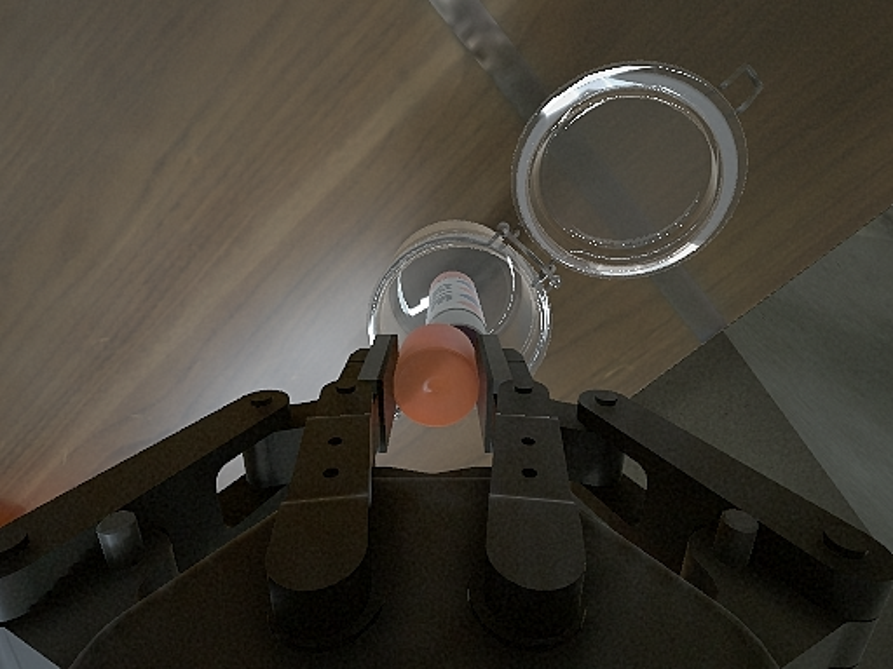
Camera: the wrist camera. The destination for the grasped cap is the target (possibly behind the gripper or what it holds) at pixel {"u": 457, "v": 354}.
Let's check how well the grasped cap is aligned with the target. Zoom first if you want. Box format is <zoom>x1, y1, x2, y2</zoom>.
<zoom>350, 220, 560, 430</zoom>
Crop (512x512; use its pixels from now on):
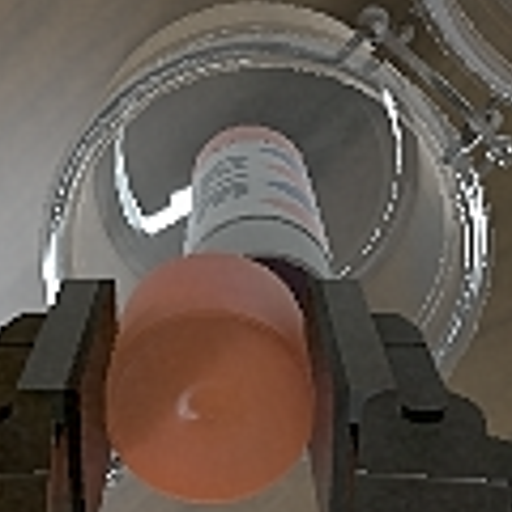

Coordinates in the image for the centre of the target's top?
(261, 327)

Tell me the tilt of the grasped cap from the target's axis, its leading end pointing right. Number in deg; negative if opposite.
0

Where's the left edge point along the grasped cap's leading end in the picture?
(117, 342)

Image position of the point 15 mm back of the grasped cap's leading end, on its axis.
(210, 381)

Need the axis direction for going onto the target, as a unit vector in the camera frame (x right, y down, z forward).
[-0.01, -0.32, 0.95]

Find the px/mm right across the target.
6.5

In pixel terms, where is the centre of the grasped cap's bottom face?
(211, 340)

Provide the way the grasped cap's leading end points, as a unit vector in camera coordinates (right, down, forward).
[-0.01, -0.32, 0.95]

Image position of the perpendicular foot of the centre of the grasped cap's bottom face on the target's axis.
(264, 356)

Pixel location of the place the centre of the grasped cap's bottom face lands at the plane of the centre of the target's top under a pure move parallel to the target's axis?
(212, 312)

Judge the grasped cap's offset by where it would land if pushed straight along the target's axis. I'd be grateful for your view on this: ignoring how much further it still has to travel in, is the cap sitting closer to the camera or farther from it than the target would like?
closer

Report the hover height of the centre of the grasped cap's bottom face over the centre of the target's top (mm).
11.6

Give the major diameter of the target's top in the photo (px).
162

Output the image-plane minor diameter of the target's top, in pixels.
148
